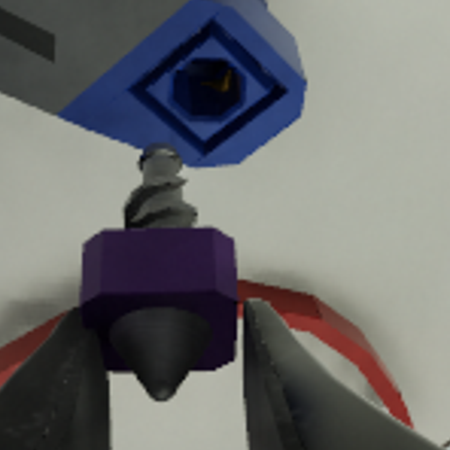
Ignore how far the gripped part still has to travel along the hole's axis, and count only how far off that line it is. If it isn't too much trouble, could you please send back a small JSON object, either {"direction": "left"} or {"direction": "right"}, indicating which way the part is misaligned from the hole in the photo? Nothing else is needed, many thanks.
{"direction": "left"}

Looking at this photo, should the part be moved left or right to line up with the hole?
It should be moved right.

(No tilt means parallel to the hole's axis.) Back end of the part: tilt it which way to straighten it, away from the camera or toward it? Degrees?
Toward the camera, 12°
